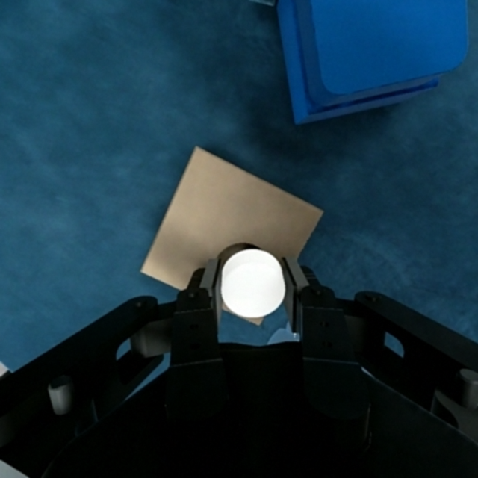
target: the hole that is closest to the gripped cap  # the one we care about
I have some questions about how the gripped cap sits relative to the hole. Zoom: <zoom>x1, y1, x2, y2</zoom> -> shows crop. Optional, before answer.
<zoom>190, 210, 340, 360</zoom>
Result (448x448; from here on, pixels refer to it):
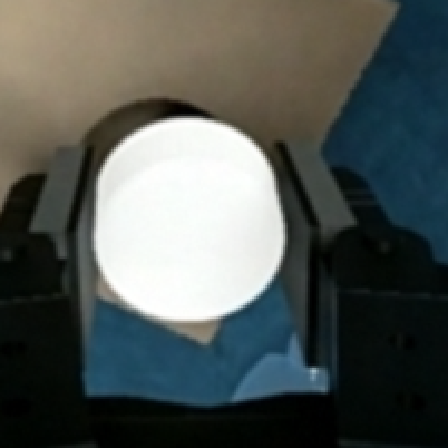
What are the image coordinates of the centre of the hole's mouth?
(158, 185)
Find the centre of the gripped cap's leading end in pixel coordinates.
(185, 199)
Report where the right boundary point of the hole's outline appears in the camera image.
(247, 179)
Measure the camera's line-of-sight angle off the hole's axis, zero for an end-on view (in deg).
19.3°
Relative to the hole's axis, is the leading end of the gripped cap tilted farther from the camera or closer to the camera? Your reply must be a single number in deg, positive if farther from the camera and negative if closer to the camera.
-9.7
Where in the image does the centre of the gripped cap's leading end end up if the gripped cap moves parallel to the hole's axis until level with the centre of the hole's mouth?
(183, 182)
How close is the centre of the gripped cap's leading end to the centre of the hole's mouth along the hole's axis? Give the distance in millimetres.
9.2 mm
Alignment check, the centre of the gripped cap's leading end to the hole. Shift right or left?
left
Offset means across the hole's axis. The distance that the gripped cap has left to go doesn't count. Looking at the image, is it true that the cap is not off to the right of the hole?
No
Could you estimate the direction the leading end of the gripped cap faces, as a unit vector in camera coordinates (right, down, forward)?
[0.00, -0.39, 0.92]
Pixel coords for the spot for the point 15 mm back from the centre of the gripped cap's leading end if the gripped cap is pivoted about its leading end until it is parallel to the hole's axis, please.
(189, 232)
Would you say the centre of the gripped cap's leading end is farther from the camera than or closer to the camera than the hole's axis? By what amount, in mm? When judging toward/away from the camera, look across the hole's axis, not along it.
closer, 0.2 mm
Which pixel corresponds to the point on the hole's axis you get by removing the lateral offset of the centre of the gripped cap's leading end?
(158, 202)
